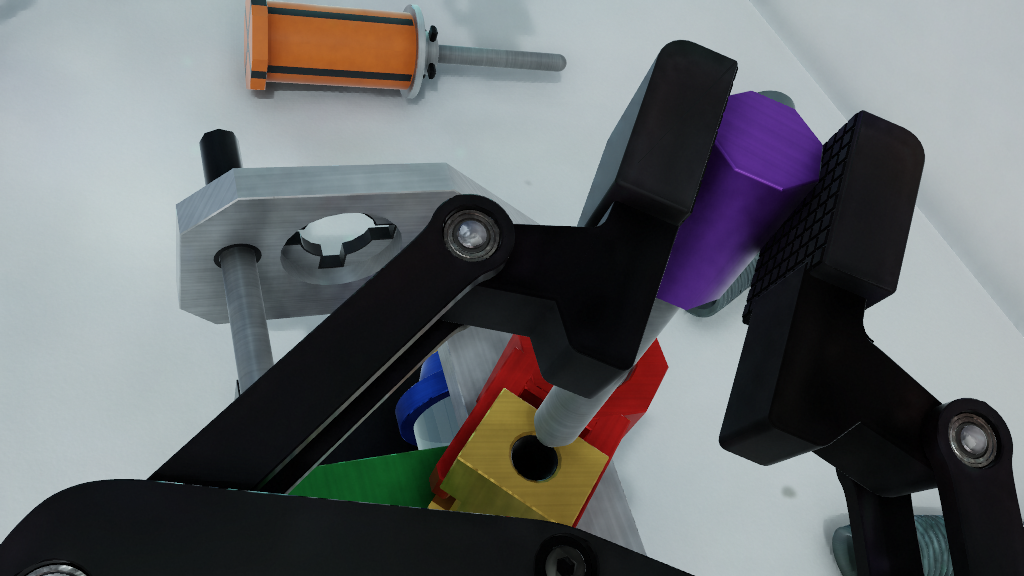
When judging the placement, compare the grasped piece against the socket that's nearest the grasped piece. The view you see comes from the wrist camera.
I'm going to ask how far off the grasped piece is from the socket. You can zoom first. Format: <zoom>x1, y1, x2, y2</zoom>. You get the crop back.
<zoom>440, 360, 620, 540</zoom>
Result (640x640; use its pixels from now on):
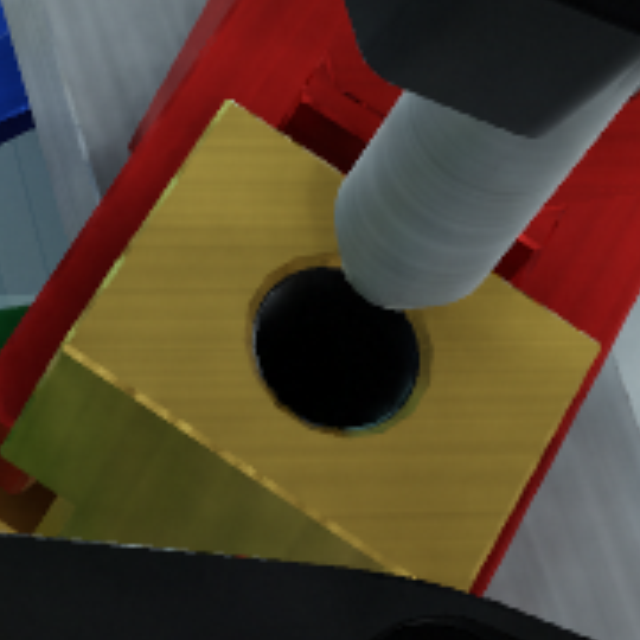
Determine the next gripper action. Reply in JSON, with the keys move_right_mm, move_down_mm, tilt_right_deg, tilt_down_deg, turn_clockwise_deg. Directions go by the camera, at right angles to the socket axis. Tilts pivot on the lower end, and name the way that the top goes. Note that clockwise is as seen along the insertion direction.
{"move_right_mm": 2.1, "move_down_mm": -2.5, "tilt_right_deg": 1, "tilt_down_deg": -2, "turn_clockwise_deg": 0}
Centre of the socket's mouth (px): [338, 345]
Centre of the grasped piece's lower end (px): [390, 261]
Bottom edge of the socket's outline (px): [339, 426]
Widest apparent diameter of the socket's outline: 171 px
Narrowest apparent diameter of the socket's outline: 147 px
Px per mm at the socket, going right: 18.4
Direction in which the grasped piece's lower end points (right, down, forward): [-0.27, 0.53, 0.80]
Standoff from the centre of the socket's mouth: 15 mm
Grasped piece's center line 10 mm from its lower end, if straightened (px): [459, 167]
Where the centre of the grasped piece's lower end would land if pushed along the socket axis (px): [299, 385]
